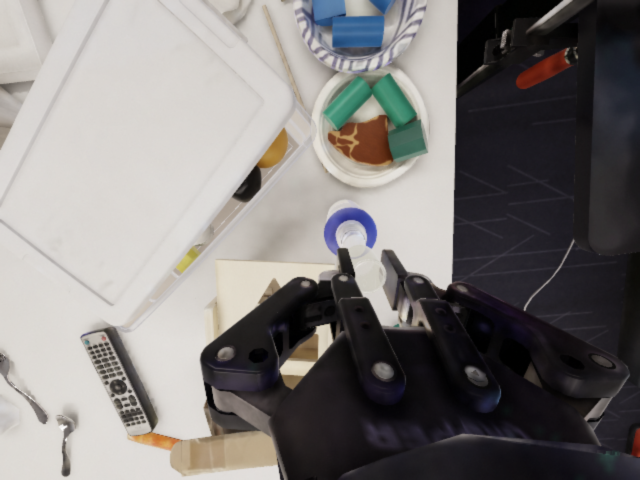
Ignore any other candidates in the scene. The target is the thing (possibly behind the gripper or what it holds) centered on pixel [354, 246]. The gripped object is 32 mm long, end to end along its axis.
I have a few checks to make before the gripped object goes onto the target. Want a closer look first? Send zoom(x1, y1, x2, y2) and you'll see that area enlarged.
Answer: zoom(330, 200, 430, 300)
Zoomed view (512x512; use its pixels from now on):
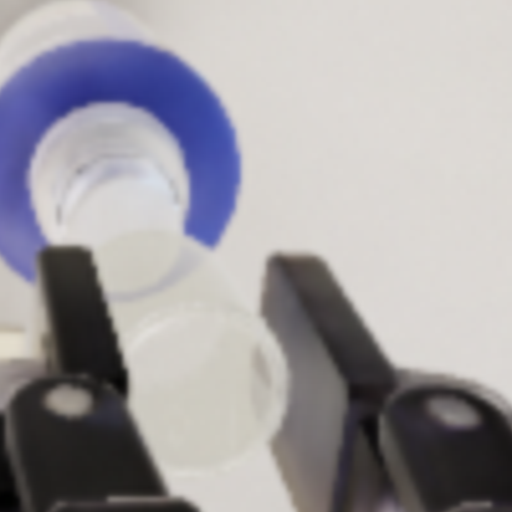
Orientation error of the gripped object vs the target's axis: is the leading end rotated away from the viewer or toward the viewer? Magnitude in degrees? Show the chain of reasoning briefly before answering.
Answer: Leading end at (149, 311)
30 mm back along its center line: (191, 387)
If it were straight, that would be at (175, 385)
The difference has a component of 7.3 px away from the viewer
At about 8.01 px/mm, that's 7.3 / 8.01 = 0.9 mm
Its rear end leans asin(0.9 / 30) = 2° that way, so its leading end points toward the viewer
So: toward, 2°
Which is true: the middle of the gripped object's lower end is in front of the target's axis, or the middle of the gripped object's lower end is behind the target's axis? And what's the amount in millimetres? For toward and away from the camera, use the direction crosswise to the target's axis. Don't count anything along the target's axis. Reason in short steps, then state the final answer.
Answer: Leading end at (149, 311), target at (124, 236)
Gap along the axis ≈ 12.5 mm
Pushed straight on, it lands at (141, 286)
Its miss has a component of 53.6 px away from the viewer
Scale that way ≈ 6.49 px/mm
Offset = 53.6 / 6.49 = 8.3 mm
So: behind, 8.3 mm
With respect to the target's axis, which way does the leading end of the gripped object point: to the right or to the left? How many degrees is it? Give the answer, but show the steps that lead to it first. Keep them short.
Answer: Leading end at (149, 311)
30 mm back along its center line: (191, 387)
If it were straight, that would be at (175, 385)
The difference has a component of 15.1 px to the right
At about 8.51 px/mm, that's 15.1 / 8.51 = 1.8 mm
Its rear end leans asin(1.8 / 30) = 3° that way, so its leading end points to the left
So: left, 3°
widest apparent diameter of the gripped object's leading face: 172 px
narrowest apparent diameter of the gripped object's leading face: 161 px
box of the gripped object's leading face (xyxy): [64, 228, 234, 391]
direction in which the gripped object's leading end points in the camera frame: [-0.02, -0.22, 0.97]
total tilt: 4°
